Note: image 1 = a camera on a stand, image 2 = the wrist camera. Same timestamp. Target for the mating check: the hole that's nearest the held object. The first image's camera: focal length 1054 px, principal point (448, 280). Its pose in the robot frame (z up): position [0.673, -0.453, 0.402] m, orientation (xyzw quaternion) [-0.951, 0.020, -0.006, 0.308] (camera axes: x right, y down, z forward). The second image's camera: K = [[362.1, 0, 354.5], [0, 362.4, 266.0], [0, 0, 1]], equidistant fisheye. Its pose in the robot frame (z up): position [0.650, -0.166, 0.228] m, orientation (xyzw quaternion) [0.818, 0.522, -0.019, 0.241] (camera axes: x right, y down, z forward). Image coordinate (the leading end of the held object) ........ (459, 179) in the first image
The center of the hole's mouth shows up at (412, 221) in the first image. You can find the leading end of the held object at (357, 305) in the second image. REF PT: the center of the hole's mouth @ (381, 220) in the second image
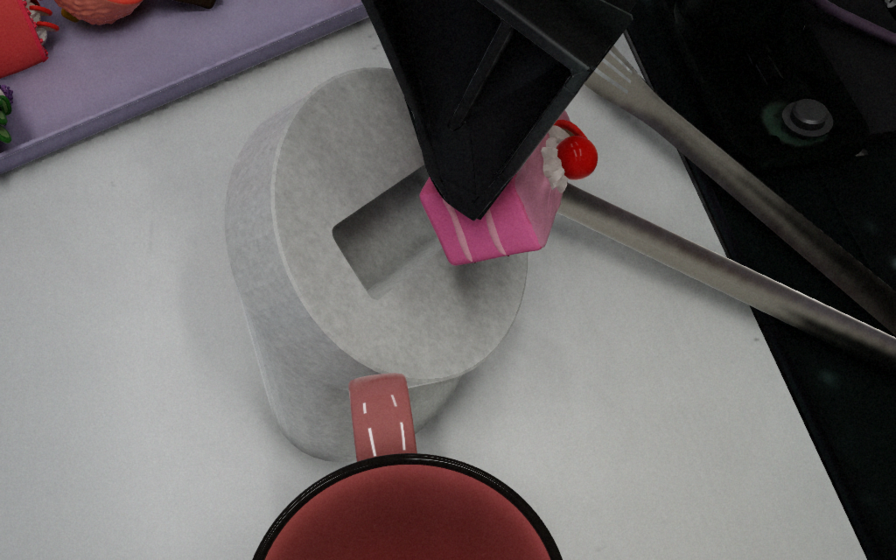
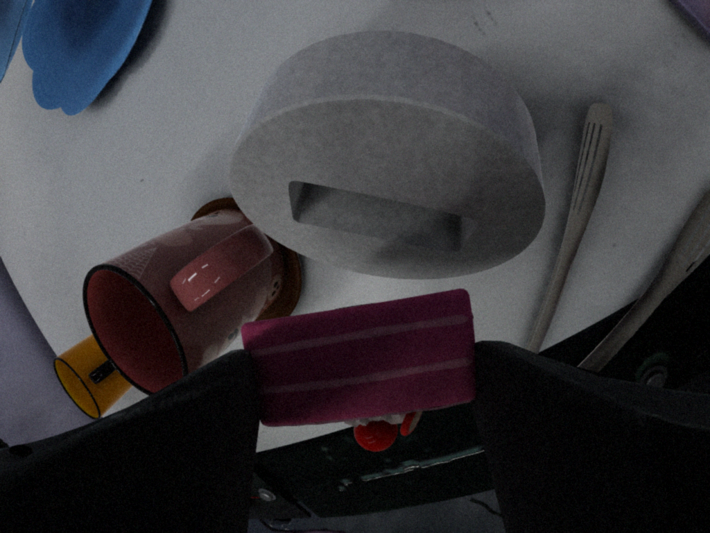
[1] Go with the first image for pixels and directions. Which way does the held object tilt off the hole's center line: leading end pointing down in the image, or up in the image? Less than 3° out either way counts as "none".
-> Up
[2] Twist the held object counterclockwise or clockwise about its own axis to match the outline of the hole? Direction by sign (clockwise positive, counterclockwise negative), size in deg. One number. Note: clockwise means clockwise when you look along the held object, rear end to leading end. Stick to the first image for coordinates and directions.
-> 10
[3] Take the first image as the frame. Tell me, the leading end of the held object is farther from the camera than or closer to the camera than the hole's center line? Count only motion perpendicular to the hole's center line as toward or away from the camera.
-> Closer
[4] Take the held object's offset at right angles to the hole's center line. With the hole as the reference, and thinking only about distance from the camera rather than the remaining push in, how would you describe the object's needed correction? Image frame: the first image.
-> Further from the camera
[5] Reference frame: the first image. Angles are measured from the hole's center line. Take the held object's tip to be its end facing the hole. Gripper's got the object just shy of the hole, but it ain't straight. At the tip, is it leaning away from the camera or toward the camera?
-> Toward
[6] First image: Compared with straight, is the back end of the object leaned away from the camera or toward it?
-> Away from the camera
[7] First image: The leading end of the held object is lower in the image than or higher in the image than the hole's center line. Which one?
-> Higher
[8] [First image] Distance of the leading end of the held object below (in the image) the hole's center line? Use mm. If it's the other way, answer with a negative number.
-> -7
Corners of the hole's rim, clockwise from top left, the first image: (328, 230), (445, 144), (485, 212), (374, 305)
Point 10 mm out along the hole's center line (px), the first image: (429, 214)
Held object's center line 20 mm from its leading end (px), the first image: (513, 166)
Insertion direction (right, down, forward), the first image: [-0.64, 0.20, 0.74]
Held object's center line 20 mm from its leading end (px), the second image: (366, 368)
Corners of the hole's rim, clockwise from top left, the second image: (287, 179), (484, 218), (456, 253), (293, 222)
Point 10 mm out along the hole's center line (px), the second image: (377, 243)
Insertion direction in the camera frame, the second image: [0.17, -0.91, 0.37]
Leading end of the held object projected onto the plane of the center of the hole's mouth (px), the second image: (374, 207)
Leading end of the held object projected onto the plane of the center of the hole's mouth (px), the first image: (394, 207)
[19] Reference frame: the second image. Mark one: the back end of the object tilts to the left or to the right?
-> right
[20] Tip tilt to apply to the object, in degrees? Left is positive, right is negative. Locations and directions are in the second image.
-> -18°
